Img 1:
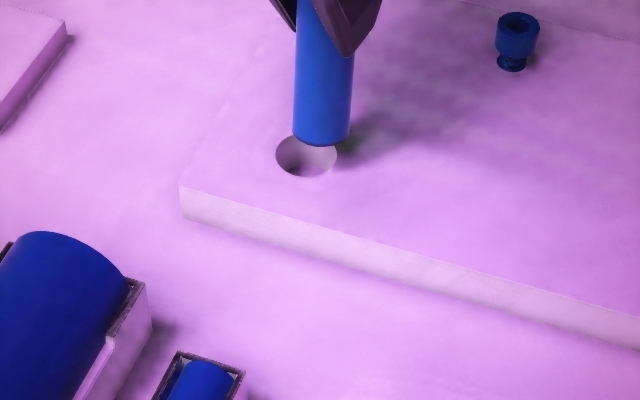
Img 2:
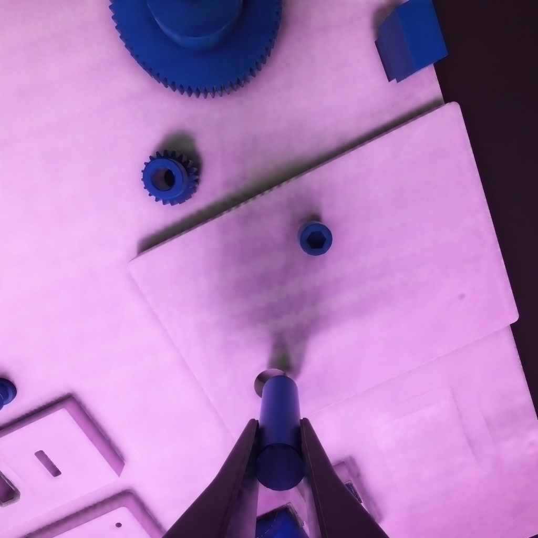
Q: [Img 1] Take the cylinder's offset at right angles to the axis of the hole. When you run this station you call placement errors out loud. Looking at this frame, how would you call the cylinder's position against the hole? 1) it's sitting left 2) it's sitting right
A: 2
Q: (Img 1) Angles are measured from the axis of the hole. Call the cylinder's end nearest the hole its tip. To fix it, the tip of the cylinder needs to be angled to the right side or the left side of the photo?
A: It needs to be angled to the right side.
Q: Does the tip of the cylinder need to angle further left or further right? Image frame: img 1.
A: Further right
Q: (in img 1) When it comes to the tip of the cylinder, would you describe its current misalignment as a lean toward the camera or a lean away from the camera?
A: Toward
